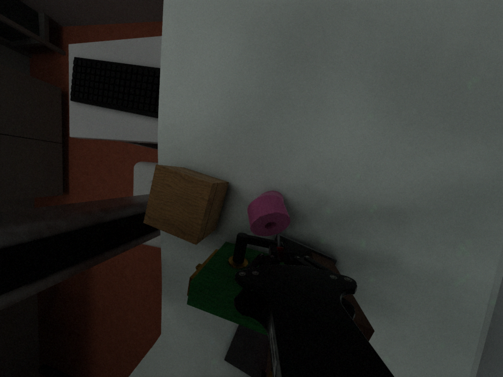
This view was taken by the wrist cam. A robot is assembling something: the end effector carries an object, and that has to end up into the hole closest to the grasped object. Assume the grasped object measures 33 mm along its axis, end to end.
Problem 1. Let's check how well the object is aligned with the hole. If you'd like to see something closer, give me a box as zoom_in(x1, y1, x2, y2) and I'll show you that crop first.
zoom_in(220, 200, 320, 300)
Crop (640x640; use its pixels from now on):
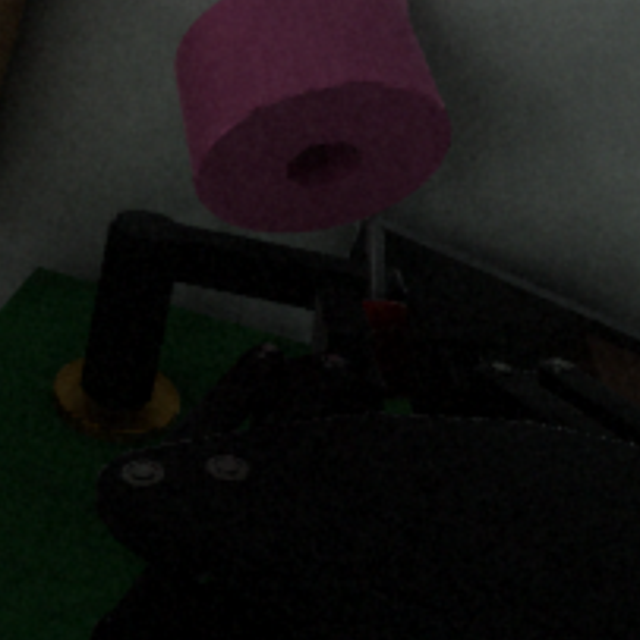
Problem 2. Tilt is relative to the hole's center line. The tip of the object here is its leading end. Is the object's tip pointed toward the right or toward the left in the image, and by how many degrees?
Toward the right, 15°
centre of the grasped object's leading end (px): [373, 214]
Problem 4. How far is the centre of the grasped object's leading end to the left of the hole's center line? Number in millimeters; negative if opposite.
-7
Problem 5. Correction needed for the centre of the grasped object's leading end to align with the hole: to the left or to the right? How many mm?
7 mm left
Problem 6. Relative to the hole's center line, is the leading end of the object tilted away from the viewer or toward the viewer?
toward
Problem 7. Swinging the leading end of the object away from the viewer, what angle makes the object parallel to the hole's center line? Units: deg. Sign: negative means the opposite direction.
13
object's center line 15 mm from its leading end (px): [376, 293]
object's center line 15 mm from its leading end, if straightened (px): [395, 285]
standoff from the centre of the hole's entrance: 13 mm
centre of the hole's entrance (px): [324, 165]
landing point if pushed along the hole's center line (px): [355, 157]
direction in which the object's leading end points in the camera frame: [0.05, -0.86, 0.50]
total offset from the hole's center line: 7 mm
